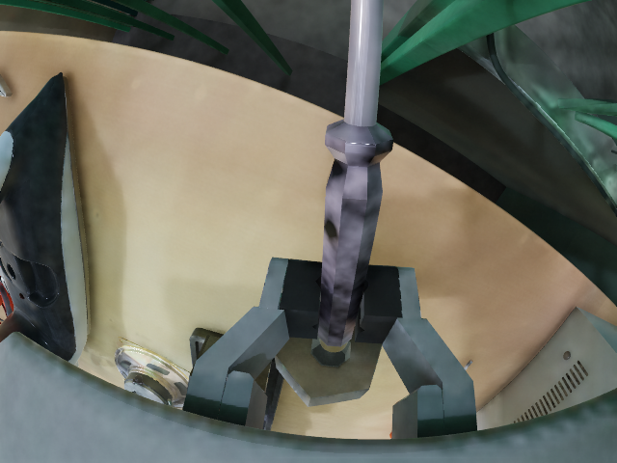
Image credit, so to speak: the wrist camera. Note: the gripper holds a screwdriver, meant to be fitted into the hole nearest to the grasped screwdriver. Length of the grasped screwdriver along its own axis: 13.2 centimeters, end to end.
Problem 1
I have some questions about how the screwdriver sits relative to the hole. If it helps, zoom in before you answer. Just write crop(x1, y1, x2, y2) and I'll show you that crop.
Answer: crop(250, 270, 390, 410)
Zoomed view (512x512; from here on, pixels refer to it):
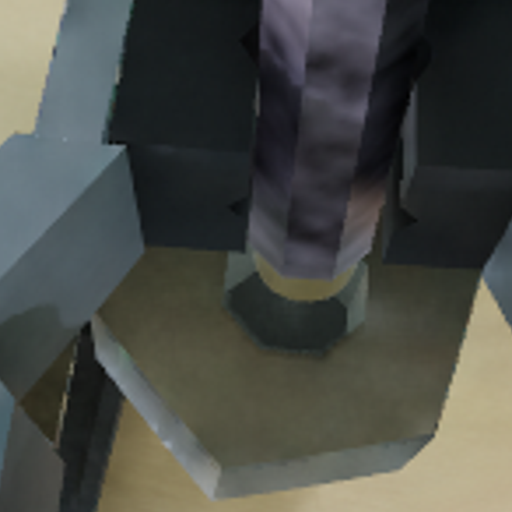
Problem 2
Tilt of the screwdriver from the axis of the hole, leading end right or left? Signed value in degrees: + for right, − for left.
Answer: 4
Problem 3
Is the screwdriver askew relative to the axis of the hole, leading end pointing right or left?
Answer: right
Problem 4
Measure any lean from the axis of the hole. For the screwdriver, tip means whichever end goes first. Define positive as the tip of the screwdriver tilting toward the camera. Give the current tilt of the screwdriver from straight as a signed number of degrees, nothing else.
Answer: 5
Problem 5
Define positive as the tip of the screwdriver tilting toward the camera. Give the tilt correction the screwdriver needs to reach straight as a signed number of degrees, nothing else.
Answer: -5
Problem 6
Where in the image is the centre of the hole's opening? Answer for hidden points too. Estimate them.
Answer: (296, 286)
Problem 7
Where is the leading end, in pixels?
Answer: (305, 259)
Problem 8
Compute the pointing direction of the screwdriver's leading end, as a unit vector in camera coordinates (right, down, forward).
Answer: [0.00, 0.78, 0.63]
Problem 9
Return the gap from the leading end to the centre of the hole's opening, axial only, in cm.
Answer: 0.9 cm
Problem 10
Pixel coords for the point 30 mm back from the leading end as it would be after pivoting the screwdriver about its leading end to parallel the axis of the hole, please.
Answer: (356, 98)
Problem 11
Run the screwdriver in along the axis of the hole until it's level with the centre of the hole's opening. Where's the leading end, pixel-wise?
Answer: (294, 291)
